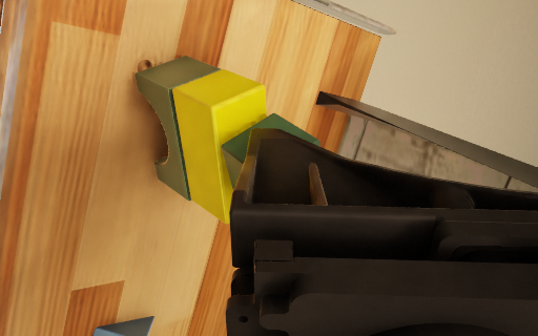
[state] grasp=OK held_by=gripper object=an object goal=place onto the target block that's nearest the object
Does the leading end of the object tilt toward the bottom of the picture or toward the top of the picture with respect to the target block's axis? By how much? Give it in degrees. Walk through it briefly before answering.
Leading end at (253, 153)
10 mm back along its center line: (267, 163)
If it were straight, that would be at (268, 161)
The difference has a component of 2.4 px toward the bottom of the picture
At about 2.36 px/mm, that's 2.4 / 2.36 = 1.0 mm
Its tail end leans asin(1.0 / 10) = 6° that way, so its leading end points toward the top of the picture
Answer: 6° up

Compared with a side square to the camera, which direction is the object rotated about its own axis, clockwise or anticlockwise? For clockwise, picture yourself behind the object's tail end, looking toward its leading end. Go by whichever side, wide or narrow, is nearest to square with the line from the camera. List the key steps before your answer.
Across its leading end, its midline runs from (226, 170) to (278, 137)
Square to the camera, that would run from (233, 180) to (272, 126)
So it's rolled about 30° clockwise
Answer: Clockwise

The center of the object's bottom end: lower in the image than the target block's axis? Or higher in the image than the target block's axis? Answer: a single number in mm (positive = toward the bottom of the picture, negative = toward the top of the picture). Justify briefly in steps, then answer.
Leading end at (253, 153), target block at (245, 158)
Gap along the axis ≈ 2.0 mm
Pushed straight on, it lands at (250, 151)
Its miss has a component of 7.7 px toward the top of the picture
Scale that way ≈ 2.28 px/mm
Offset = 7.7 / 2.28 = 3.4 mm
Answer: -3.4

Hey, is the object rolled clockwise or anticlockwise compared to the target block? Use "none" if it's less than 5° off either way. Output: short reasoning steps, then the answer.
Across its leading end, its midline runs from (226, 170) to (278, 137)
Matched to the target block, that would run from (225, 165) to (278, 141)
So it's rolled about 10° anticlockwise
Answer: Anticlockwise
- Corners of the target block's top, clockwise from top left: (212, 107), (266, 84), (272, 198), (226, 226)
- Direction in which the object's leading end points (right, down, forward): [-0.63, -0.46, 0.63]
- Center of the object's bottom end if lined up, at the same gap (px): (248, 159)
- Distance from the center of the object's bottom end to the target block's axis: 3.4 mm
